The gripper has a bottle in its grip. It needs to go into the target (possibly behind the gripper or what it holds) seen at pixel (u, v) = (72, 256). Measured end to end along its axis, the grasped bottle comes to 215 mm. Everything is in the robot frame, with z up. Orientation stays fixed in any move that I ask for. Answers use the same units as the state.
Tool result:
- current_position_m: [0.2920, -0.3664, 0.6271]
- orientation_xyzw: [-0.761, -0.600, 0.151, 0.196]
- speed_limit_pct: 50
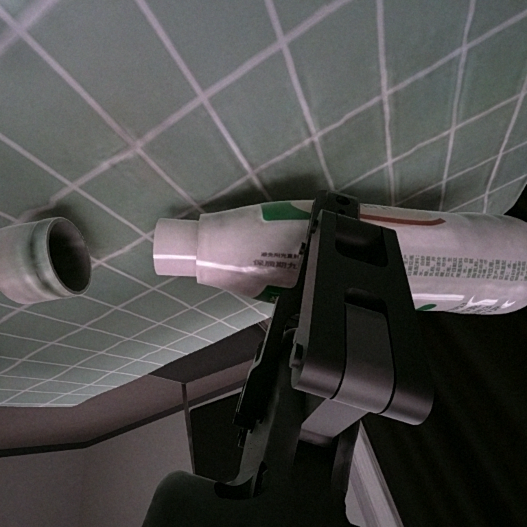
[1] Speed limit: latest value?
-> 50%
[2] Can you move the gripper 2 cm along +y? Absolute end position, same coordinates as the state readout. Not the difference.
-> [0.2920, -0.3464, 0.6271]
